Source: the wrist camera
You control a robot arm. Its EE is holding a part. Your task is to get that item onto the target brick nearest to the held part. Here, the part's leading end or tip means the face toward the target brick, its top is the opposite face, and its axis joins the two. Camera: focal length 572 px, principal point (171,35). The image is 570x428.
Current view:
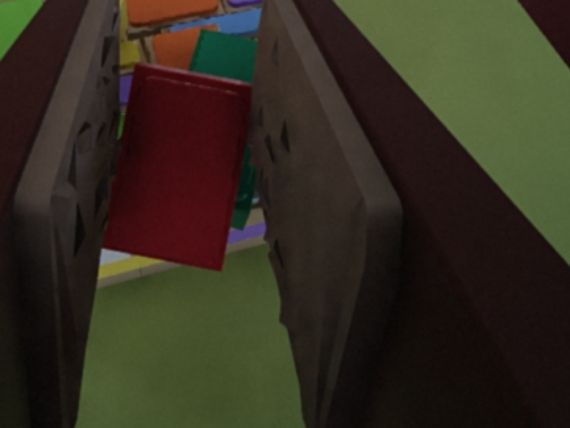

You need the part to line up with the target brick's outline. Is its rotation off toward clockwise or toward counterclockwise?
It's off toward counterclockwise.

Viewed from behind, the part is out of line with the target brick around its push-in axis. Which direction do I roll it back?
Clockwise

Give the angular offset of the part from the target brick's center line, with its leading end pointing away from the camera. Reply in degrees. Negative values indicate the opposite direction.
34

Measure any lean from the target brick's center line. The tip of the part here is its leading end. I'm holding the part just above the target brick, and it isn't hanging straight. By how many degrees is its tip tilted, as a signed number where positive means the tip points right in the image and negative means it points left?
-4°

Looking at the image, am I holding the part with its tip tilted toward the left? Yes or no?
Yes
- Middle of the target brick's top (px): (224,105)
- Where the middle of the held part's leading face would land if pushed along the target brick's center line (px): (176,175)

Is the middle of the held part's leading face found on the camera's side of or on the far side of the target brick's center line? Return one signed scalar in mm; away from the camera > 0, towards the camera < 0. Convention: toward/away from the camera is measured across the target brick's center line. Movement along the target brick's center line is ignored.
-13.2
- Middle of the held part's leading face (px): (177,153)
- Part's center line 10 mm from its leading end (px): (178,168)
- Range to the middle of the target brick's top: 9.7 cm

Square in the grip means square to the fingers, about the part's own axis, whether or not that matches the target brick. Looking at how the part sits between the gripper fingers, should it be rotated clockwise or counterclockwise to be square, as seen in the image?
Counterclockwise

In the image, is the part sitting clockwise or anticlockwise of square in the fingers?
clockwise
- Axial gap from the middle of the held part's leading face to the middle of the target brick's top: 8.5 mm
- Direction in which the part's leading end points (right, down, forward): [0.00, 0.01, 1.00]
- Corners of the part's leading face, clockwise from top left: (139,61), (247,82), (216,245), (107,224)
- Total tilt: 34°
